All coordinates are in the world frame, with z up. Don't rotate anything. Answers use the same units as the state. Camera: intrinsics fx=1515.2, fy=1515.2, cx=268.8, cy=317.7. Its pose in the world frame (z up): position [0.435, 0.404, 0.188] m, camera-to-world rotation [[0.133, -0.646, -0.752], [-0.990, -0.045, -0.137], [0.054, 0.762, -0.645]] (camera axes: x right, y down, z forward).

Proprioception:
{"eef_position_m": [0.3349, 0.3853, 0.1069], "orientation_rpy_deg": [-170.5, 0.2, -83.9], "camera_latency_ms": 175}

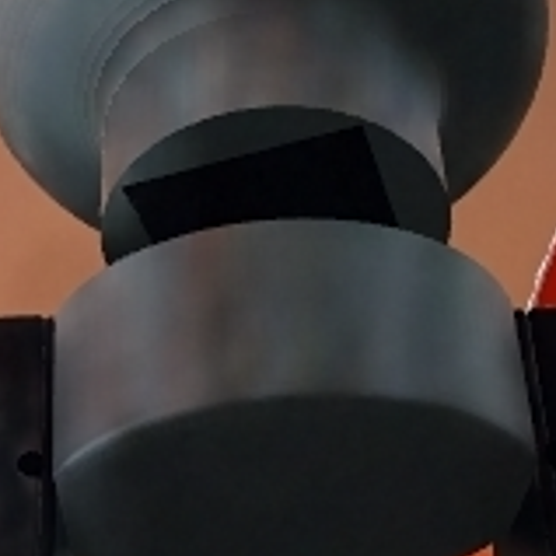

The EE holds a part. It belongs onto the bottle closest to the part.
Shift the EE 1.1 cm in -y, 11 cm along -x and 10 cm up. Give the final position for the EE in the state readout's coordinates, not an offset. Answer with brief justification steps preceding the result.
Now at [0.3349, 0.3853, 0.1069]
Move by [-0.1100, -0.0110, 0.1000]
x: 0.3349 - 0.1100 = 0.2249
y: 0.3853 - 0.0110 = 0.3743
z: 0.1069 + 0.1000 = 0.2069
Answer: [0.2249, 0.3743, 0.2069]
